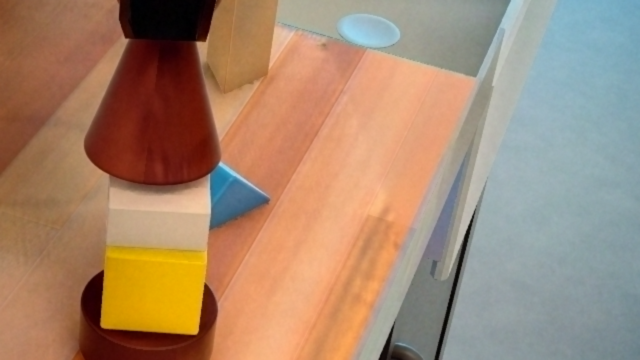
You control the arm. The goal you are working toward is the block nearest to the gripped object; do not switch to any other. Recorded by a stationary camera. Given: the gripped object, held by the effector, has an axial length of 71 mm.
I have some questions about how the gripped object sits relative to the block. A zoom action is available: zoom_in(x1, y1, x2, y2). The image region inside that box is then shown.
zoom_in(0, 20, 290, 310)
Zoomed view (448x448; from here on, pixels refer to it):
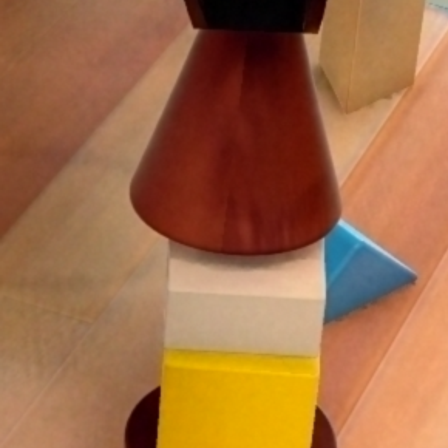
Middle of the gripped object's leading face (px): (235, 204)
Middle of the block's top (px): (247, 245)
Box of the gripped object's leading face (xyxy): [128, 153, 341, 259]
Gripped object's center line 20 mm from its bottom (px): (244, 108)
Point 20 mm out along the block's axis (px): (256, 155)
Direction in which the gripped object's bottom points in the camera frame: [-0.13, 0.86, 0.50]
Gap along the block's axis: 2.4 mm
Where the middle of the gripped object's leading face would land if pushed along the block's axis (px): (235, 214)

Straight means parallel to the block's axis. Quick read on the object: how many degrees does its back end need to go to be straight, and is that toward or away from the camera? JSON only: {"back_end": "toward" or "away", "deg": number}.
{"back_end": "toward", "deg": 6}

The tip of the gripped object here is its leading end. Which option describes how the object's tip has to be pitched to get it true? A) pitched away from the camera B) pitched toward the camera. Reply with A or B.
A

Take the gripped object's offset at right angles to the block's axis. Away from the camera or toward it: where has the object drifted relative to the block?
Away from it
